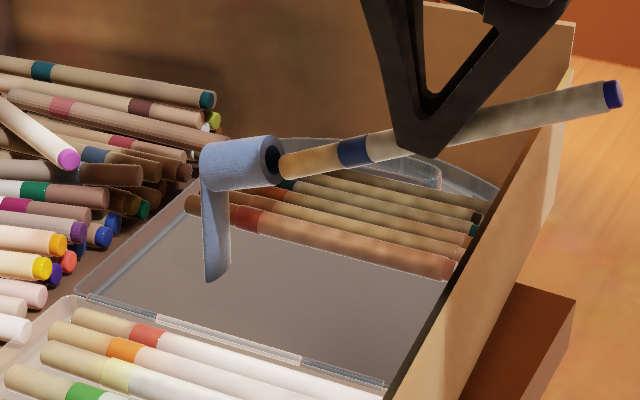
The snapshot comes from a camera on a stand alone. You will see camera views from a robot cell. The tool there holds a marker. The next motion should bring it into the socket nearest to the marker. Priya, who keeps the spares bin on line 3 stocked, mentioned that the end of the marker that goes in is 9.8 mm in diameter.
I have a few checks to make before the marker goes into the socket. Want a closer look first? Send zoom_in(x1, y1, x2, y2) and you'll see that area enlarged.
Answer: zoom_in(240, 90, 360, 210)
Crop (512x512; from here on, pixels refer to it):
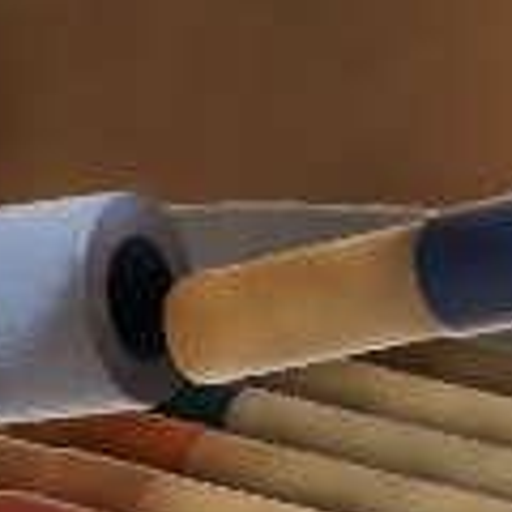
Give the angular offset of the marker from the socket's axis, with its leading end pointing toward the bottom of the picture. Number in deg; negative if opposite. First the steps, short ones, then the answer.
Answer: Leading end at (190, 332)
30 mm back along its center line: (483, 266)
If it were straight, that would be at (489, 296)
The difference has a component of 30.3 px toward the top of the picture
At about 11.76 px/mm, that's 30.3 / 11.76 = 2.6 mm
Its tail end leans asin(2.6 / 30) = 5° that way, so its leading end points toward the bottom of the picture
Final answer: 5
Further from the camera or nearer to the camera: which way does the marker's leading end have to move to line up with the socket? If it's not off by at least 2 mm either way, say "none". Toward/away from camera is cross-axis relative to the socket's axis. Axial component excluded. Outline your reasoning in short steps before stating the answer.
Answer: Leading end at (190, 332), socket at (142, 298)
Gap along the axis ≈ 4.4 mm
Pushed straight in, it lands at (148, 337)
Its miss has a component of 1.8 px further from the camera
Scale that way ≈ 5.95 px/mm
Offset = 1.8 / 5.95 = 0.3 mm
Final answer: none
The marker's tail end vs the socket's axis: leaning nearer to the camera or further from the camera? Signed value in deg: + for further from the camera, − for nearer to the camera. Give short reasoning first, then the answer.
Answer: Leading end at (190, 332)
30 mm back along its center line: (483, 266)
If it were straight, that would be at (489, 296)
The difference has a component of 1.1 px nearer to the camera
At about 5.41 px/mm, that's 1.1 / 5.41 = 0.2 mm
Its tail end leans asin(0.2 / 30) = 0° that way
Final answer: 0
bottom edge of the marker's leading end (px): (201, 386)
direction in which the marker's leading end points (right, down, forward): [-0.85, 0.17, 0.50]
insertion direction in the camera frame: [-0.87, 0.09, 0.49]
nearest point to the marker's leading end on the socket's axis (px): (183, 293)
